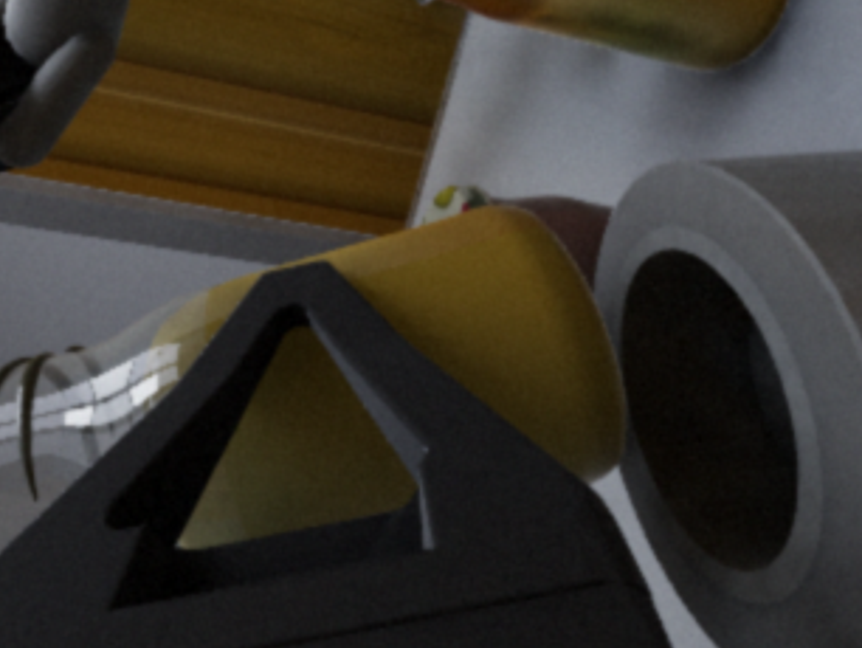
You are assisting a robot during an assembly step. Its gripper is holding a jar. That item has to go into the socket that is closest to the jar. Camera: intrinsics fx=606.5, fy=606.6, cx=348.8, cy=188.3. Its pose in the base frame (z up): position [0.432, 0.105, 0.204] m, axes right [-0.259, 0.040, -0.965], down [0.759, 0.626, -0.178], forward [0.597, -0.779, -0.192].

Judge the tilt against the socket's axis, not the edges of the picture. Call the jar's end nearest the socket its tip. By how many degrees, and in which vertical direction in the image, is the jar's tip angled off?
12° up
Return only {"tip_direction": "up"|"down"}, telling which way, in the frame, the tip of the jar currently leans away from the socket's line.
{"tip_direction": "up"}
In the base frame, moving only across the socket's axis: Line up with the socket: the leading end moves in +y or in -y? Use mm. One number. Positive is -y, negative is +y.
-16
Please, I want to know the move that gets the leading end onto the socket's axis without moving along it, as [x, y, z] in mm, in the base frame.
[5.8, 15.8, -1.8]
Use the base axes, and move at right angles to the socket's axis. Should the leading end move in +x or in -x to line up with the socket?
+x
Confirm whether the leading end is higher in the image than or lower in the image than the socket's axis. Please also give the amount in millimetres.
16 mm higher
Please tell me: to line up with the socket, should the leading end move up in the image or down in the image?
Down
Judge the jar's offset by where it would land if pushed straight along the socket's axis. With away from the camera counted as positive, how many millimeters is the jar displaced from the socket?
4 mm
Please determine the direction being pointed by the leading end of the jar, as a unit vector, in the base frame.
[-0.42, -0.17, -0.89]
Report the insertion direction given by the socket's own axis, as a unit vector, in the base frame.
[-0.30, 0.00, -0.95]
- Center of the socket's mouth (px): x=688, y=397
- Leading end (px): x=561, y=327
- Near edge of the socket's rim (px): x=788, y=403
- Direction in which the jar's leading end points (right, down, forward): [0.96, -0.27, 0.05]
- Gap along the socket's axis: 24 mm
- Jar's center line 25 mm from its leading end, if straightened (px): x=453, y=334
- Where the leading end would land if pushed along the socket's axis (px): x=663, y=321
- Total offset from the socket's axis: 17 mm
